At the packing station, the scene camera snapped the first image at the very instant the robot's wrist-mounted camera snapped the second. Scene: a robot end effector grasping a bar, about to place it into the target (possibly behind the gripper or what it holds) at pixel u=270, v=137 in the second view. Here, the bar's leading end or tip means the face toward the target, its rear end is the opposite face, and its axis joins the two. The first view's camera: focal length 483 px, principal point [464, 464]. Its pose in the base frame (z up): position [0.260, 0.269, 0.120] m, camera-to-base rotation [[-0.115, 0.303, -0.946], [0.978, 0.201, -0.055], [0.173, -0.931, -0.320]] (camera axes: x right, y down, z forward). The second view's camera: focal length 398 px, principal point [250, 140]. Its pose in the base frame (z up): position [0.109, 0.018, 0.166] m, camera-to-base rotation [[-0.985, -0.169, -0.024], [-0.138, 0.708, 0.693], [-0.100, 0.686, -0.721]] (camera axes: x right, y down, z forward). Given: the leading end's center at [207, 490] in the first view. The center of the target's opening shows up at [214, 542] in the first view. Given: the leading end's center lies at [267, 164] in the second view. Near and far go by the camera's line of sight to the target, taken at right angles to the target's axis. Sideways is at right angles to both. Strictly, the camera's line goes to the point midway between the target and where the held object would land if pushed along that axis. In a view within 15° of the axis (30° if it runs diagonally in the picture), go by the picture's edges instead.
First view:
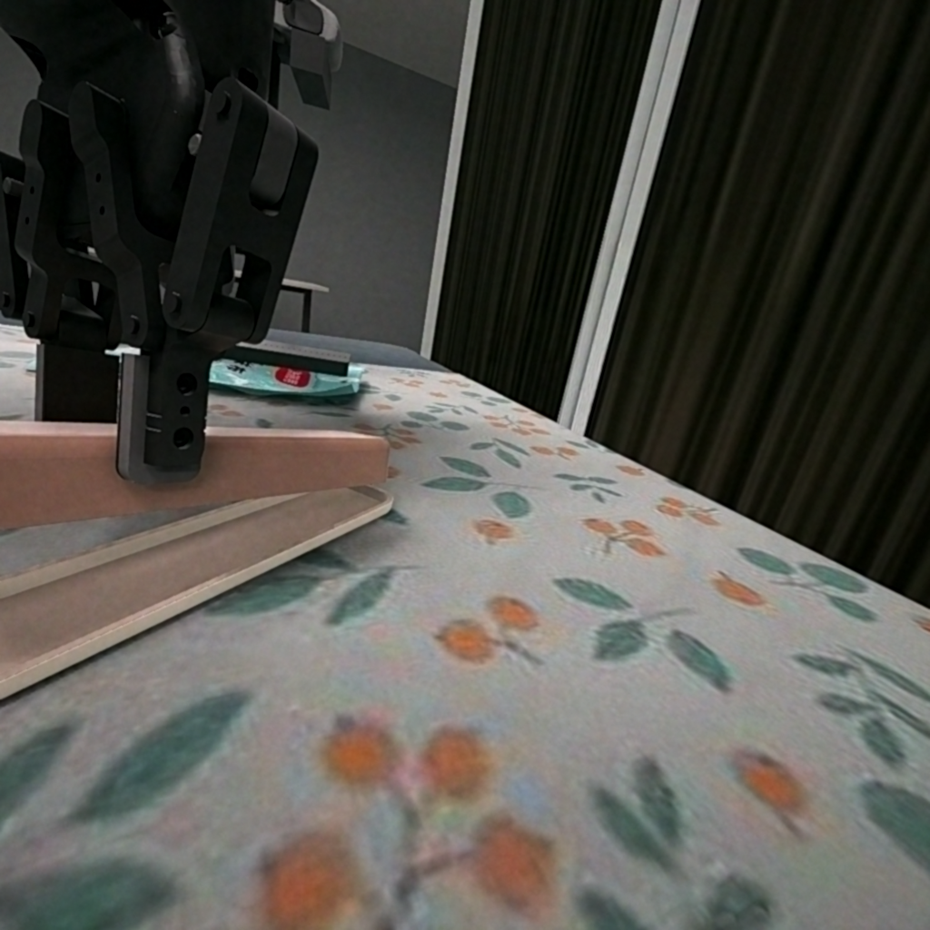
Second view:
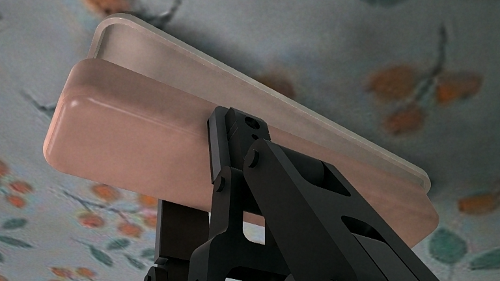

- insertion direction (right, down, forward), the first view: [-0.17, 0.93, 0.32]
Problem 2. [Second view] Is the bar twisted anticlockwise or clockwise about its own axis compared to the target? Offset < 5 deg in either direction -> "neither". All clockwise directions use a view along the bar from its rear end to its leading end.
neither
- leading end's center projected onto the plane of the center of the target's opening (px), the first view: [207, 540]
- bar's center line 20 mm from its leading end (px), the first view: [210, 440]
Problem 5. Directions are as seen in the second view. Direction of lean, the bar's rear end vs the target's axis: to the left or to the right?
right
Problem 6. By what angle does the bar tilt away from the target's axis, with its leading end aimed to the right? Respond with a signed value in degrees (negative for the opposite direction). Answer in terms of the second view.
-12.7
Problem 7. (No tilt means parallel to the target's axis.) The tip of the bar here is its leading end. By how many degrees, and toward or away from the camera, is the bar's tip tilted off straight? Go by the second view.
3.4 degrees, away from the camera.
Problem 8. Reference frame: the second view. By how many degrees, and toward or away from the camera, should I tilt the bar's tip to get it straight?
3.4 degrees, toward the camera.
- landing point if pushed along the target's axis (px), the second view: [270, 133]
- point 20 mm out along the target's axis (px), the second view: [267, 164]
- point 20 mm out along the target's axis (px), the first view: [214, 497]
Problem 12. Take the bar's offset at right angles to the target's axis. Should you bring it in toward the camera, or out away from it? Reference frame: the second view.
Out away from it
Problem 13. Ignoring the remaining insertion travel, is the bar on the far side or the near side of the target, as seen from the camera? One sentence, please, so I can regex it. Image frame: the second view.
It is on the near side.
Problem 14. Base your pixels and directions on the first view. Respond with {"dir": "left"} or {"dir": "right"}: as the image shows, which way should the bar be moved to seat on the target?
{"dir": "right"}
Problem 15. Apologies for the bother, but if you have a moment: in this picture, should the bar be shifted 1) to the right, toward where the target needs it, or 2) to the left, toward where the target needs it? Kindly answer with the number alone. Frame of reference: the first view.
1
